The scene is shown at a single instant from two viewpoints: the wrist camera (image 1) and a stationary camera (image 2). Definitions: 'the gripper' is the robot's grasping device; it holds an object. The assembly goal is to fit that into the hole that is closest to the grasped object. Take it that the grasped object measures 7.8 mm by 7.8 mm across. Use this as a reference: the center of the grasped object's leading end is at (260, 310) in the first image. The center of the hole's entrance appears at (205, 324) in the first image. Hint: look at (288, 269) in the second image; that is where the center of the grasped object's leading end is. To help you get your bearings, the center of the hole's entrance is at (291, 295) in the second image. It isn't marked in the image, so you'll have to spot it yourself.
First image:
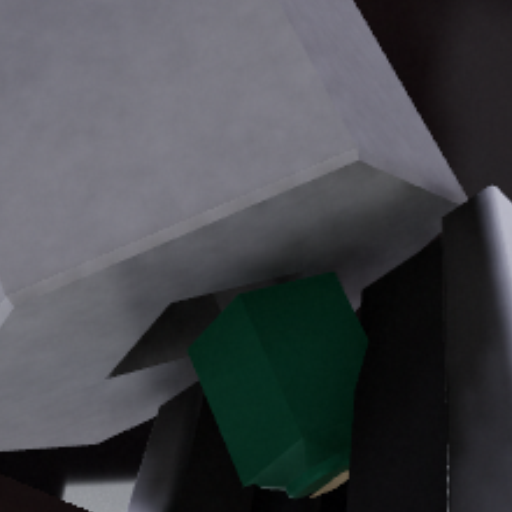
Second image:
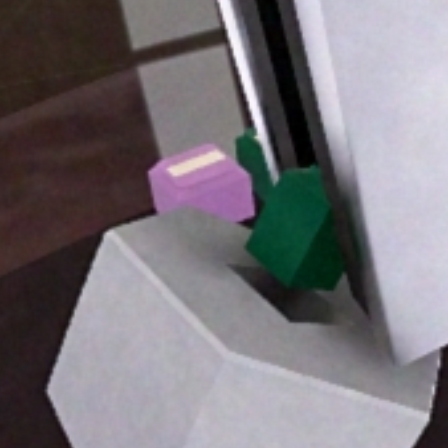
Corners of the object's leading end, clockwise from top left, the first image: (238, 293), (334, 271), (279, 324), (186, 349)
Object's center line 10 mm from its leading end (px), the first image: (325, 453)
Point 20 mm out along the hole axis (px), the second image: (384, 125)
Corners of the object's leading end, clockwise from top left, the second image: (243, 248), (289, 254), (333, 291), (287, 287)
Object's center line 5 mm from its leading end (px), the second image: (309, 230)
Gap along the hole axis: 1 mm
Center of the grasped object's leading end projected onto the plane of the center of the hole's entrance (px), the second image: (284, 279)
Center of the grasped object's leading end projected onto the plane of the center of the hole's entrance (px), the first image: (253, 294)
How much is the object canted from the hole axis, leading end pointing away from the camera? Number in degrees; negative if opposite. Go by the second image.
0.5
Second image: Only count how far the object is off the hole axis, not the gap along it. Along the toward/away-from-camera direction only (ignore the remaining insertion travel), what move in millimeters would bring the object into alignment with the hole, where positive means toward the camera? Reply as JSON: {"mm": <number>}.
{"mm": 4}
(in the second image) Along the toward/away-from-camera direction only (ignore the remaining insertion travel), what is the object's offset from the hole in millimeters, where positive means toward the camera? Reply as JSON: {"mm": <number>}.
{"mm": -4}
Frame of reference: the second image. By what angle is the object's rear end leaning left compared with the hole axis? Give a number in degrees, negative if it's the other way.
0.0
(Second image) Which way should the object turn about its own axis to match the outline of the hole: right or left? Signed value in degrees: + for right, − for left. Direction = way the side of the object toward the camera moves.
-0.5
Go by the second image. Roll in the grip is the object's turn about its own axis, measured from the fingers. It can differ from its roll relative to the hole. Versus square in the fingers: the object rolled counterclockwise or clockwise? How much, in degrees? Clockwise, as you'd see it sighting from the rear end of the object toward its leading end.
21.4 degrees counterclockwise
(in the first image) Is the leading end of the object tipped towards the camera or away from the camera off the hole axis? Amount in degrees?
0.0 degrees
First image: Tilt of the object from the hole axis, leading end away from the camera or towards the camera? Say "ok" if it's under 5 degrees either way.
ok
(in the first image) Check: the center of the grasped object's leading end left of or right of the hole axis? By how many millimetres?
4 mm right
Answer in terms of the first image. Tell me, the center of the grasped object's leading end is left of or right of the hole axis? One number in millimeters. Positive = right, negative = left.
4
